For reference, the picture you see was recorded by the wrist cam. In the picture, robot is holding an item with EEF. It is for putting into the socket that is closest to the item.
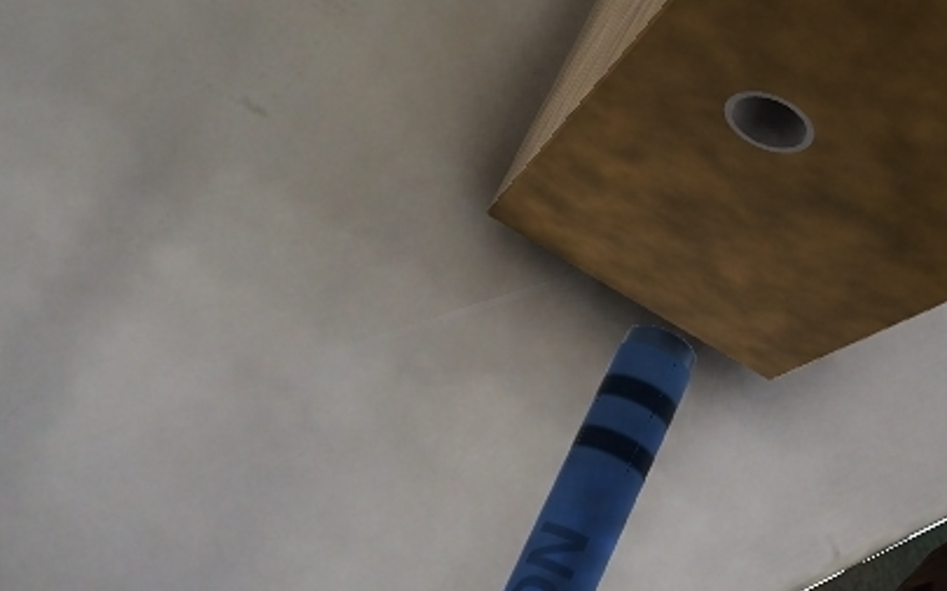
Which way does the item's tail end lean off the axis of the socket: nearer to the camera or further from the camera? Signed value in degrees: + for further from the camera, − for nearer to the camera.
0
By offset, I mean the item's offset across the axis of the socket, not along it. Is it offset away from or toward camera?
Toward
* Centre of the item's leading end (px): (663, 341)
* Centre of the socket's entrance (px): (768, 122)
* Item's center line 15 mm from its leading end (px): (604, 471)
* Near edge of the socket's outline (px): (778, 101)
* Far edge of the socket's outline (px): (759, 143)
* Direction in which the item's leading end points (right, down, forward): [0.42, -0.86, 0.30]
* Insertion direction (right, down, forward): [0.41, -0.86, 0.30]
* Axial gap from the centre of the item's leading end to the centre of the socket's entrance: 31 mm
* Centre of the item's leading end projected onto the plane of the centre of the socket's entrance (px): (774, 95)
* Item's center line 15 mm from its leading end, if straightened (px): (604, 472)
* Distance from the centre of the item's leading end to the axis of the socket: 5 mm
